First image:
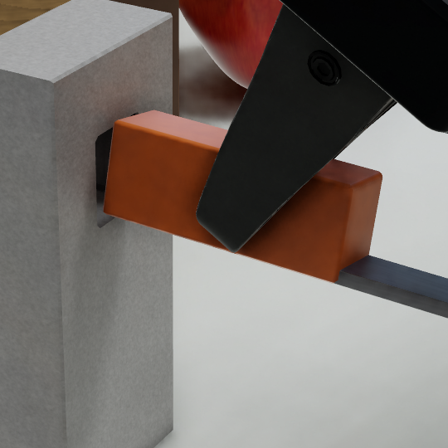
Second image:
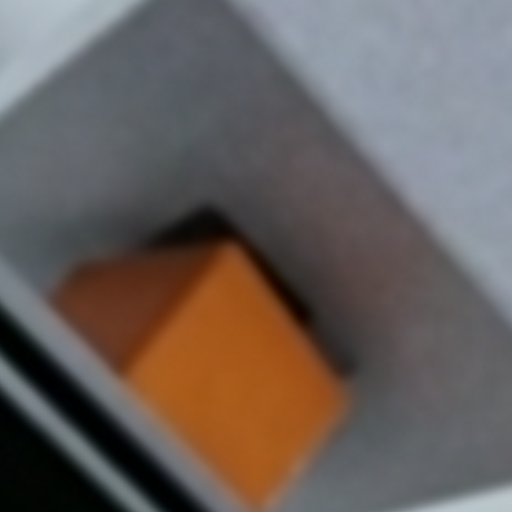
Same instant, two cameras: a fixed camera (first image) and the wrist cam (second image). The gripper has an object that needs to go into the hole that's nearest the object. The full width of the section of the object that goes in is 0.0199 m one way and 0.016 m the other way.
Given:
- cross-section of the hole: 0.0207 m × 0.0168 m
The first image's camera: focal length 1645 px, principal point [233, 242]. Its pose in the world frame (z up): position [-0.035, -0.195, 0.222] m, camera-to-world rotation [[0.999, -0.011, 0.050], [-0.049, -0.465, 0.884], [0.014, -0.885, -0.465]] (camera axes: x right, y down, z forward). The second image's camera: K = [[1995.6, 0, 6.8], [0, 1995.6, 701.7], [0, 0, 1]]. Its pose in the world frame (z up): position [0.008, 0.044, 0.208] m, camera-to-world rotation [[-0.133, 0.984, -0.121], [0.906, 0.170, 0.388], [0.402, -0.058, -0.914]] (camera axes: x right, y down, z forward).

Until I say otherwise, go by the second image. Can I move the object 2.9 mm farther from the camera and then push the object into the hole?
No. Turn the object 12° counterclockwise, as seen from its tail end. Then make that move, and slide it straight in.
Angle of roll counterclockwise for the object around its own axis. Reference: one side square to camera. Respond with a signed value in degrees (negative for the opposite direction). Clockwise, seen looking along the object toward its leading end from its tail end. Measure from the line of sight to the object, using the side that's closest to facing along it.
-26
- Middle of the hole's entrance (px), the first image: [118, 169]
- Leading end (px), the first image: [126, 160]
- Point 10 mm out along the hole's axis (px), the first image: [160, 180]
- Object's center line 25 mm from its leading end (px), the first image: [233, 191]
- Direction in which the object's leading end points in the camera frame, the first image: [-0.87, -0.27, 0.41]
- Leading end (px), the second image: [215, 325]
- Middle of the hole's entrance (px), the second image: [218, 319]
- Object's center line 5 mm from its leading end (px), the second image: [176, 373]
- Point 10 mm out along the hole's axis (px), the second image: [142, 411]
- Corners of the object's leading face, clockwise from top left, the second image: [78, 255], [238, 231], [360, 400], [195, 406]
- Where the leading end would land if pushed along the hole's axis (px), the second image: [232, 305]
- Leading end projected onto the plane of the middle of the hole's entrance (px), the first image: [116, 158]
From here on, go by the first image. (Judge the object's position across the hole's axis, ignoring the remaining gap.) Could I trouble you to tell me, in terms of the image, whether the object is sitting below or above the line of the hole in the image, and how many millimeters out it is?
Above, 2.2 mm
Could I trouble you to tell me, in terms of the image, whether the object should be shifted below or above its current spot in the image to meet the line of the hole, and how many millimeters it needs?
Below, 2.2 mm
